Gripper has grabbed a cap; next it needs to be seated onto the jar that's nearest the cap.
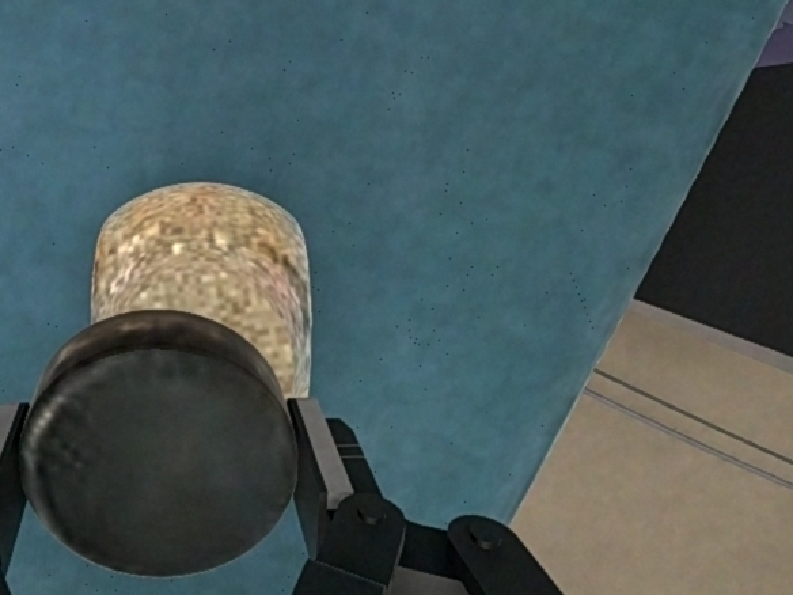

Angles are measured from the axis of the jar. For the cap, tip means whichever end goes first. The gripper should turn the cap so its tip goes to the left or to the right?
So the tip goes to the right.
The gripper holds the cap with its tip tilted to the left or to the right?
The tip is tilted to the left.
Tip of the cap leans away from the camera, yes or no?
No
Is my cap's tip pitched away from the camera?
No.
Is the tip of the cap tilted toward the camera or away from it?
toward
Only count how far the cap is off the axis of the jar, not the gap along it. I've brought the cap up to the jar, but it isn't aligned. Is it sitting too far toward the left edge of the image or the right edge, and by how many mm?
The left edge, 9.9 mm
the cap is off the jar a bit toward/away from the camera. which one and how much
away, 8.3 mm
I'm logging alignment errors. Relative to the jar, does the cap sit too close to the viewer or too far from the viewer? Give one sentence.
It sits too far from the viewer.
